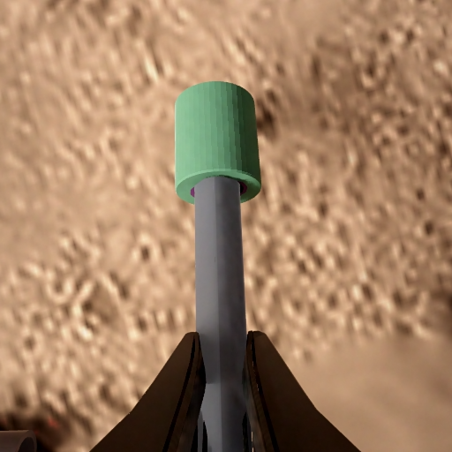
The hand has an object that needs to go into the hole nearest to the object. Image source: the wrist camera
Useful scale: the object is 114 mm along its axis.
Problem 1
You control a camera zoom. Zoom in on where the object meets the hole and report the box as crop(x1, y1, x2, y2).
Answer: crop(70, 50, 330, 310)
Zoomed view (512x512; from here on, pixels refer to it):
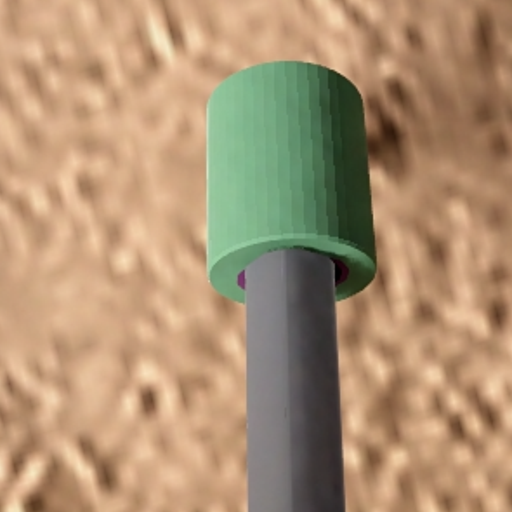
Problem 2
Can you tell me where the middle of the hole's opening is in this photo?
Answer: [292, 277]
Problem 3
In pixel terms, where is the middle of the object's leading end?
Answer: [289, 268]
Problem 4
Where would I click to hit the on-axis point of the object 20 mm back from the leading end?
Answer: [293, 408]
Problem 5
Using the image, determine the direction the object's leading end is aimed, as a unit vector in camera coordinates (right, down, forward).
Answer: [-0.03, -0.95, 0.32]
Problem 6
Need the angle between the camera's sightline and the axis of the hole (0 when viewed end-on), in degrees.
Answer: 65°
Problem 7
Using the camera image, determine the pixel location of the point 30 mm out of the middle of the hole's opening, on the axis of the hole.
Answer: [302, 485]
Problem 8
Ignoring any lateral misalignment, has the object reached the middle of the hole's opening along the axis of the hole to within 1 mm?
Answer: yes
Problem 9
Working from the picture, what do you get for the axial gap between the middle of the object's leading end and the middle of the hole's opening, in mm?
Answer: 0.5 mm
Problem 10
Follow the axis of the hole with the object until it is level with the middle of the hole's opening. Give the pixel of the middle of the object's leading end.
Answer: [289, 265]
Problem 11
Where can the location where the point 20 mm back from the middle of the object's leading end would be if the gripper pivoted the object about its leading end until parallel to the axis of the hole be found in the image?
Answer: [295, 407]
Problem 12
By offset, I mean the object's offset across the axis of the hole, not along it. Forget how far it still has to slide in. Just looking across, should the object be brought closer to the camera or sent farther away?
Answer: farther away
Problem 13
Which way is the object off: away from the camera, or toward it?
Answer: toward
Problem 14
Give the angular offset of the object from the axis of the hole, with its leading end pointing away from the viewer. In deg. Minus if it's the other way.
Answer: -1
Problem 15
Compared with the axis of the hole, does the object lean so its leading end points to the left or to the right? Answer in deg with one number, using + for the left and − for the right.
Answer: -1
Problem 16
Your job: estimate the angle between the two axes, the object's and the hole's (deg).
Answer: 1°
